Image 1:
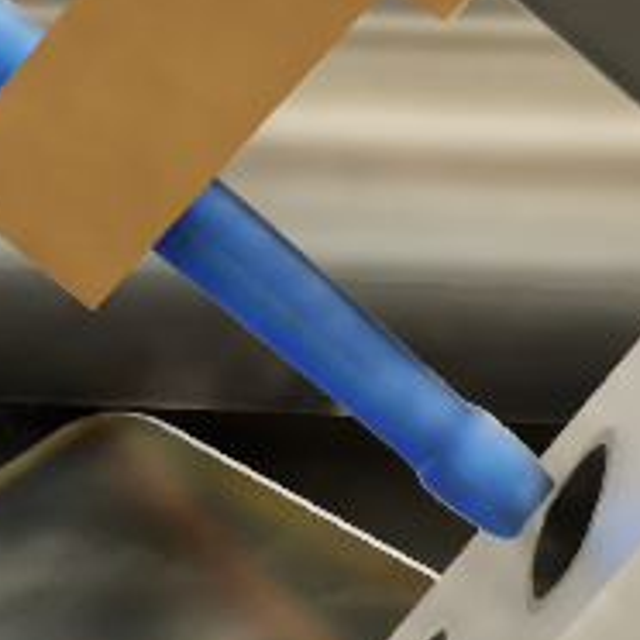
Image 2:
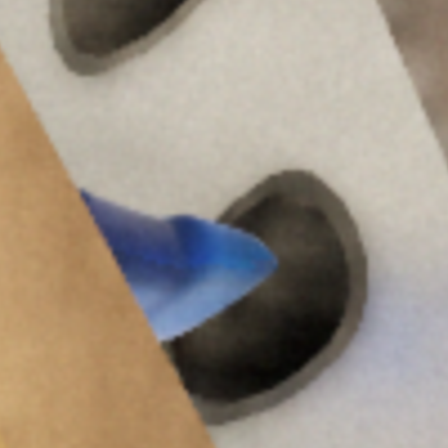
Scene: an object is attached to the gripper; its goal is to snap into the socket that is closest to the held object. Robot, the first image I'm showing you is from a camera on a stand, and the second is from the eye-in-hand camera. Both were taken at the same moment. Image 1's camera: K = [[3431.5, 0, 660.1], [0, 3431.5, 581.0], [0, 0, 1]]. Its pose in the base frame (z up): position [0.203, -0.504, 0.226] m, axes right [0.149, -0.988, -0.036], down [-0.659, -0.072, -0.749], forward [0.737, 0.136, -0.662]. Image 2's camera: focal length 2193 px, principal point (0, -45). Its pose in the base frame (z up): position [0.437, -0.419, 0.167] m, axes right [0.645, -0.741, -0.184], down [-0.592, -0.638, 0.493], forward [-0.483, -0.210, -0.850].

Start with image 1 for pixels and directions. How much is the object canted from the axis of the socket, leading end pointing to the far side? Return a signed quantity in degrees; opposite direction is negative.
-2
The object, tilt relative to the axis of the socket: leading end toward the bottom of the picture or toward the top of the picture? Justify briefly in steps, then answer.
Leading end at (539, 517)
20 mm back along its center line: (315, 329)
If it were straight, that would be at (282, 380)
The difference has a component of 60.3 px toward the top of the picture
At about 14.98 px/mm, that's 60.3 / 14.98 = 4.0 mm
Its tail end leans asin(4.0 / 20) = 12° that way, so its leading end points toward the bottom of the picture
Answer: Down
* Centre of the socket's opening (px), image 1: (566, 523)
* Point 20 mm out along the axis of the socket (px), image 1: (310, 387)
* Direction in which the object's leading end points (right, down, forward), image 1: [0.74, 0.62, 0.25]
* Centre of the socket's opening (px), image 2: (254, 301)
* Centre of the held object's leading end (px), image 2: (224, 293)
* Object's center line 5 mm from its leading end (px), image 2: (174, 283)
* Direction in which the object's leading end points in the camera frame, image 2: [0.60, 0.22, 0.77]
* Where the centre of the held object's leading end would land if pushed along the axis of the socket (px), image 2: (248, 298)
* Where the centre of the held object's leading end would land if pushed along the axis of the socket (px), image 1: (563, 530)
